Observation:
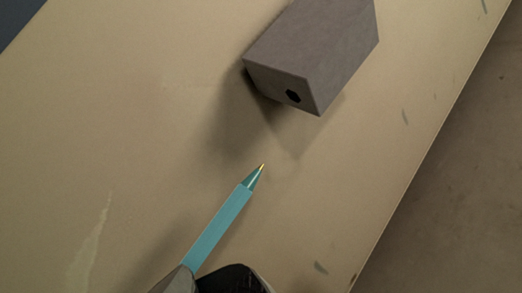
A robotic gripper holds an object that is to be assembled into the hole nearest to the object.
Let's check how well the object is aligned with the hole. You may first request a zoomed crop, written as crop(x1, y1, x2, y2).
crop(170, 30, 380, 240)
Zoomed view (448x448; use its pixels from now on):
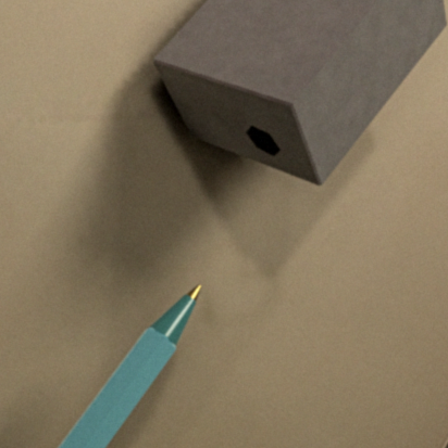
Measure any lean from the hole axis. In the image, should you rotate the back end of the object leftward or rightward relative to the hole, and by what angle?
Leftward, 2.2°
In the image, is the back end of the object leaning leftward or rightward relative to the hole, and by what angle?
Rightward, 2.2°
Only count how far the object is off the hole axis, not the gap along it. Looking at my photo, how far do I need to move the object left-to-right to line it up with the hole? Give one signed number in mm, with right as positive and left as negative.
-9 mm
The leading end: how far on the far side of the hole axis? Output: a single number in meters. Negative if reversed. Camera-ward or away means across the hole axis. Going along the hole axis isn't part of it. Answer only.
0.004
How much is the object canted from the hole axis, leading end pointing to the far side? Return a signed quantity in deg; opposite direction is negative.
4.0
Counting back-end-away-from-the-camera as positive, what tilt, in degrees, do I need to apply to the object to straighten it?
4.0 degrees
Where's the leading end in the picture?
[199, 285]
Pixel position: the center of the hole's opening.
[263, 141]
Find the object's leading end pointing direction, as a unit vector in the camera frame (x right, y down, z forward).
[0.56, -0.75, 0.34]
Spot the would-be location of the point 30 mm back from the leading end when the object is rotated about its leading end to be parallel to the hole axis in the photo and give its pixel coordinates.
[106, 402]
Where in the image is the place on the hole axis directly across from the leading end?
[169, 254]
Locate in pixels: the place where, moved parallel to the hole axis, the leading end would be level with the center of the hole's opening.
[290, 172]
